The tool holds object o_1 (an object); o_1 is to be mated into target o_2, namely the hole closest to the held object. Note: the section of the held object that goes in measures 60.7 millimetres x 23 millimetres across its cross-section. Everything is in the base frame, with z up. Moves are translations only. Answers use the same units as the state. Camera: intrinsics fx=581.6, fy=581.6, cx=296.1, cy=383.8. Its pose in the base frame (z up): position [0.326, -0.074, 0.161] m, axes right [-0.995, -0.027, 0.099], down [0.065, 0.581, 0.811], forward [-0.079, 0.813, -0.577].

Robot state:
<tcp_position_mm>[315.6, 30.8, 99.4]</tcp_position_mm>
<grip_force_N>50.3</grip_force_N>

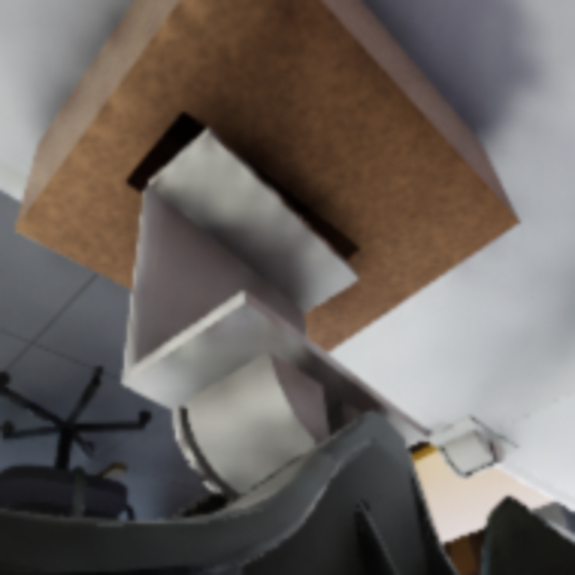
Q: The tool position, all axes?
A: [315.6, 30.8, 99.4]
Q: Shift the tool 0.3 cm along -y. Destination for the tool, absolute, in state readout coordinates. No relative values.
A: [315.6, 27.8, 99.4]
